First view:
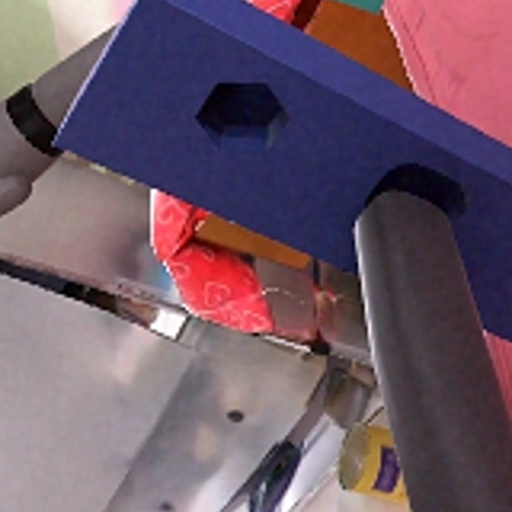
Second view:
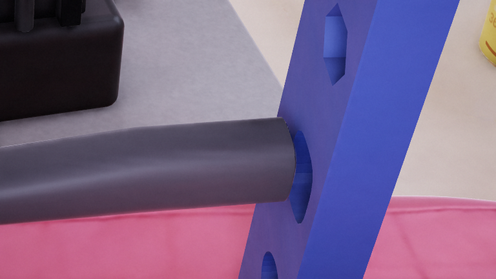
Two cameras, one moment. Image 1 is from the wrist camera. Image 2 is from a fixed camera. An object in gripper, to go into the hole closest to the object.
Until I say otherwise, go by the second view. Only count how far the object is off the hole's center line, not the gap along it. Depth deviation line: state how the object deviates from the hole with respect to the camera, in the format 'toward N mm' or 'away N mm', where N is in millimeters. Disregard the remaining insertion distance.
away 3 mm
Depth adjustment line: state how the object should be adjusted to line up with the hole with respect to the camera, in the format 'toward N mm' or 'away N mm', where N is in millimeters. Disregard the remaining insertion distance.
toward 3 mm
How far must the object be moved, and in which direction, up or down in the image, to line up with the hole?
6 mm down
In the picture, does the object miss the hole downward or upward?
It misses upward in the picture.
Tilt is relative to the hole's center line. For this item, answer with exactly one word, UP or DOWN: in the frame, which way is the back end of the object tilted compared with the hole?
DOWN
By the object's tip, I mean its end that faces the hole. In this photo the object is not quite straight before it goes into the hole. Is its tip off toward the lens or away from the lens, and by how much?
Away from the lens, 3°
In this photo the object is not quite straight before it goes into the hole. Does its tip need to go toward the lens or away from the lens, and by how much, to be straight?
Toward the lens, 3°
